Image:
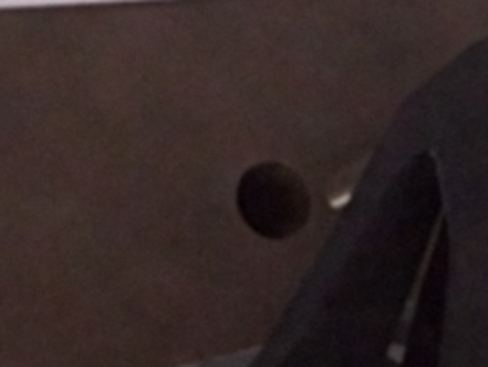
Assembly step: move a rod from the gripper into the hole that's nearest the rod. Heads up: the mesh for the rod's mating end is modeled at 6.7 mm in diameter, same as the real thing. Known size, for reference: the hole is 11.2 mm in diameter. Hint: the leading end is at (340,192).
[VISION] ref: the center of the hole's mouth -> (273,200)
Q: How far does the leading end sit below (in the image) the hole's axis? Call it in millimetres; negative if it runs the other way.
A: +3.1

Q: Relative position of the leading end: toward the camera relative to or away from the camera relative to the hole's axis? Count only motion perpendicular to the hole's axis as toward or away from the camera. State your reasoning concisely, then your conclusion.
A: Leading end at (340,192), hole at (273,200)
Gap along the axis ≈ 11.7 mm
Pushed straight in, it lands at (300,211)
Its miss has a component of 18.6 px away from the camera
Scale that way ≈ 6.38 px/mm
Offset = 18.6 / 6.38 = 2.9 mm
Answer: Away

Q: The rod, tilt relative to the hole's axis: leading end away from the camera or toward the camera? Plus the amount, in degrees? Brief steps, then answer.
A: If it were straight, the rod would be seen about 31° from end-on
It's seen about 37° from end-on
Its back end leans 37 - 31 = 6° away from the camera, so its leading end points toward the camera
Answer: 6° toward
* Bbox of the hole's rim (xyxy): [235, 161, 310, 240]
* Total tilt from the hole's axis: 6°
